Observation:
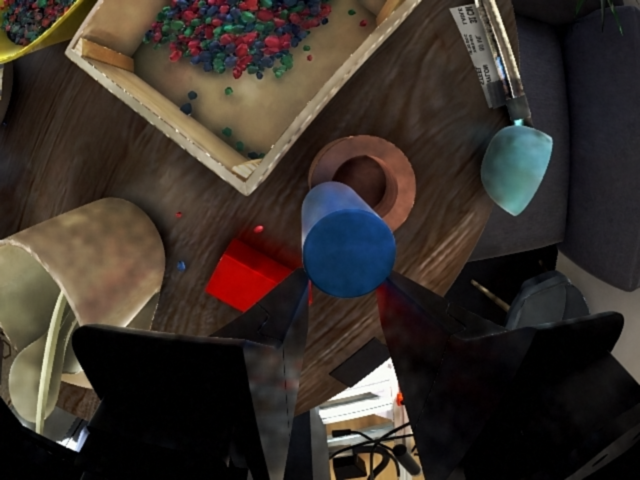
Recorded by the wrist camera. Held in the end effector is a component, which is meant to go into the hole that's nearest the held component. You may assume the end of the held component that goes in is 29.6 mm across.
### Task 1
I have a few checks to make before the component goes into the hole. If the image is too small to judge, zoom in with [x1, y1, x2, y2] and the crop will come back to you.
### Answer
[190, 80, 400, 290]
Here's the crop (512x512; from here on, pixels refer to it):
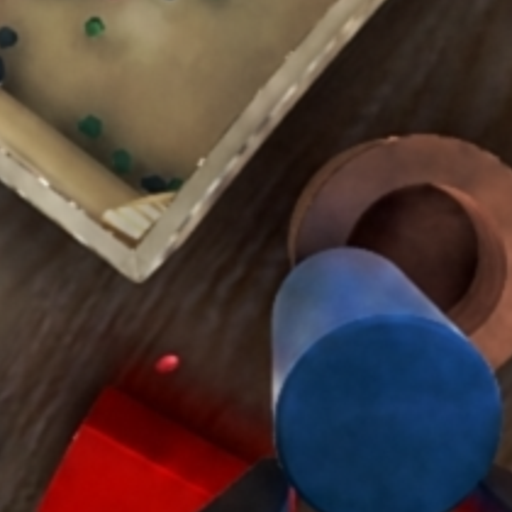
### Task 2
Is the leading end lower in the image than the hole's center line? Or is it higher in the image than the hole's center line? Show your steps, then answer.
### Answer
Leading end at (345, 319), hole at (426, 268)
Gap along the axis ≈ 3.6 mm
Pushed straight in, it lands at (343, 315)
Its miss has a component of 47.2 px down in the image
Scale that way ≈ 4.79 px/mm
Offset = 47.2 / 4.79 = 9.9 mm
Final answer: lower
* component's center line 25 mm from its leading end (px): (360, 353)
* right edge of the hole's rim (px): (507, 269)
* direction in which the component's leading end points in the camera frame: [-0.06, -0.32, 0.95]
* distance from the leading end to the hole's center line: 19.6 mm
